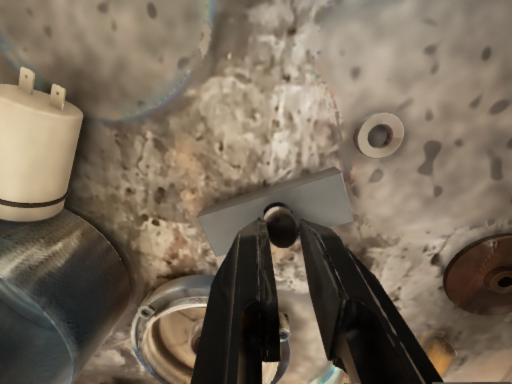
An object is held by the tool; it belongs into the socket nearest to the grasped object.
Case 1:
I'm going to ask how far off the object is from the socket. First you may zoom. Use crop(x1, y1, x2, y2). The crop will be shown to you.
crop(240, 170, 340, 270)
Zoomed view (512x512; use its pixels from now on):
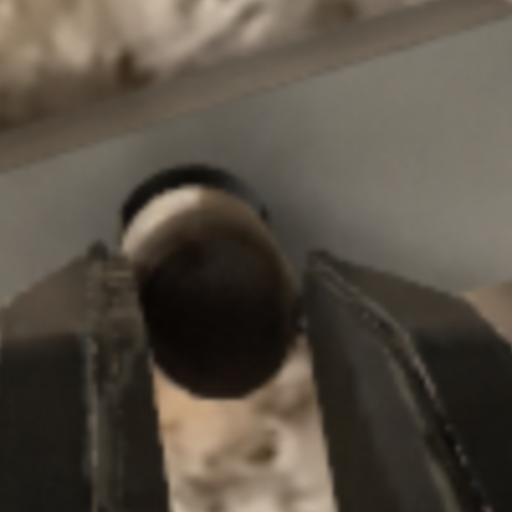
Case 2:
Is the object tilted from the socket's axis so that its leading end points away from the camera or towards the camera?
away
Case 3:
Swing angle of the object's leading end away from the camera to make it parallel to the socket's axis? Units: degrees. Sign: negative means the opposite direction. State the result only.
-10
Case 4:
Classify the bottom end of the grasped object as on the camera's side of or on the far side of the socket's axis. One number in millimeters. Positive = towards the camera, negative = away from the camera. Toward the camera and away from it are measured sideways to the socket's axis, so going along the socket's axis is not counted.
-0.8
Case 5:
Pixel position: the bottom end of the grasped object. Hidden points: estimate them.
[198, 266]
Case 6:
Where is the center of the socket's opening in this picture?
[195, 244]
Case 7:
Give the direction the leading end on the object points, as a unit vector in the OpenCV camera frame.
[0.02, -0.14, 0.99]
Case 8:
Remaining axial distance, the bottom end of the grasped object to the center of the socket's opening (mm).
3.6 mm
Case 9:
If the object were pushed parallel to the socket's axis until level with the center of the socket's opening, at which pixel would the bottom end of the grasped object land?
[197, 251]
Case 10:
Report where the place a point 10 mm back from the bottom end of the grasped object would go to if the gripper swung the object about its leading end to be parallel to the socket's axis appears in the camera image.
[200, 312]
